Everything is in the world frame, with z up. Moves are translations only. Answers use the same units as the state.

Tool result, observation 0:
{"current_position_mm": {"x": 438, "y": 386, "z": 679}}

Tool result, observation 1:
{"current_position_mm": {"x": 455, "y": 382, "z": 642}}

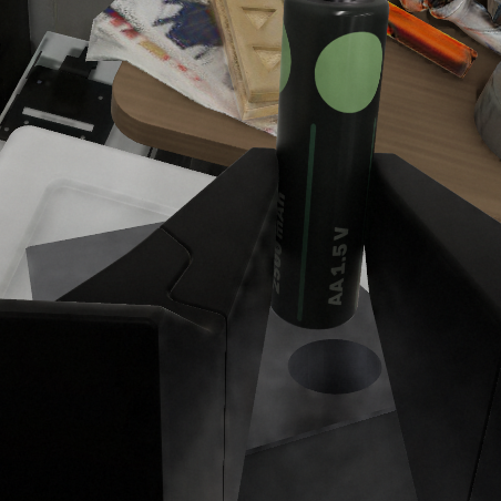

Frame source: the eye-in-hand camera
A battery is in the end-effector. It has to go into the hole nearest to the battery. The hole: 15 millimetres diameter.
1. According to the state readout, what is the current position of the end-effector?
{"x": 455, "y": 382, "z": 642}

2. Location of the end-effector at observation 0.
{"x": 438, "y": 386, "z": 679}
